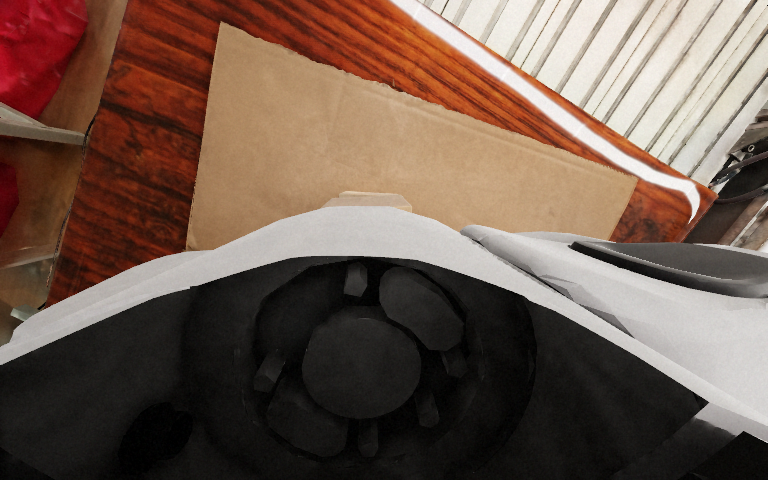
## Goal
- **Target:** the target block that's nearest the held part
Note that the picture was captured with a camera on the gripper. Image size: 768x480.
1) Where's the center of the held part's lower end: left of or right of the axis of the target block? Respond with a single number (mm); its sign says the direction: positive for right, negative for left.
-1
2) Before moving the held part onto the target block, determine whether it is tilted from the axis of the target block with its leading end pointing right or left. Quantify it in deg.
0°
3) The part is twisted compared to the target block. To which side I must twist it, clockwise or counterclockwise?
Clockwise
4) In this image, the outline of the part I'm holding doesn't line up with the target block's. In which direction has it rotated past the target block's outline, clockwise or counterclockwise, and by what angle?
Counterclockwise, 6°.
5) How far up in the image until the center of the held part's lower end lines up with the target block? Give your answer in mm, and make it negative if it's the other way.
1
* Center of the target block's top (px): (369, 228)
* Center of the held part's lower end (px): (368, 231)
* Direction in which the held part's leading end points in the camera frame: [-0.05, -0.30, 0.95]
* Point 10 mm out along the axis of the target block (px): (369, 230)
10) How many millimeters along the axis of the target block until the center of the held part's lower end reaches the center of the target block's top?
Unclear when looking along the axis: probably 8 to 31 mm. A side view would settle it.
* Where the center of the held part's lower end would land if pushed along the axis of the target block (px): (368, 229)
